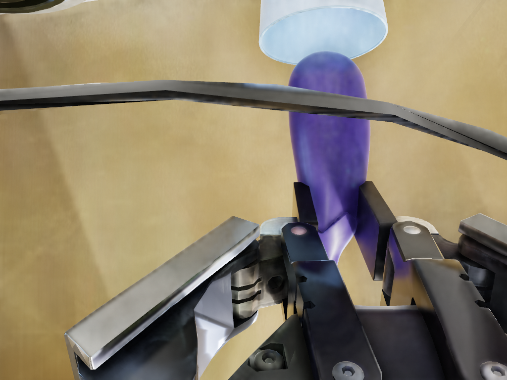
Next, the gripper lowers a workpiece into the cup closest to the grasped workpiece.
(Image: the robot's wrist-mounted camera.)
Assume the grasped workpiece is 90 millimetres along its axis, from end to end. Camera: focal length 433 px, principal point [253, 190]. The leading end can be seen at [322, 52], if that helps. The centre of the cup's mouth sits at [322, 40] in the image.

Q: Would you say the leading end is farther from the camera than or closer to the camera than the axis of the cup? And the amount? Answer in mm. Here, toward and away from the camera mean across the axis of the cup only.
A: 7 mm farther

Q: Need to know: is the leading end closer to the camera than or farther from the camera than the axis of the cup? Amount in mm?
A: 7 mm farther

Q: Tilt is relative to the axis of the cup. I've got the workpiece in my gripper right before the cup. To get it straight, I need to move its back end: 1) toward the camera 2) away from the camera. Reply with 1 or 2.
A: 1

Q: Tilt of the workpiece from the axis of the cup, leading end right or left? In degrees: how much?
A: 1° left

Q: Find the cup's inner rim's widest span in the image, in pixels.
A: 124

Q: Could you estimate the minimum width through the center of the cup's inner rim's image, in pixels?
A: 54

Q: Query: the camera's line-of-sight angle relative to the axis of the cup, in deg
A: 65

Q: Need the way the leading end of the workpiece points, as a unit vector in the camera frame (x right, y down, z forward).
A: [-0.07, -1.00, 0.03]

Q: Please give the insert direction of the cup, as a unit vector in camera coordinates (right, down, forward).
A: [-0.04, -0.99, 0.12]

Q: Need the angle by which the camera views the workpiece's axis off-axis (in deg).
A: 72

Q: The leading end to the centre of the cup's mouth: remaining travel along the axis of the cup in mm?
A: 2 mm

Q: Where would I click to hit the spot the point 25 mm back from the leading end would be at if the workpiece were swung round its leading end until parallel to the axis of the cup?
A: [325, 113]

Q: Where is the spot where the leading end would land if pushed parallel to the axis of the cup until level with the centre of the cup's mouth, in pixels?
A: [322, 48]
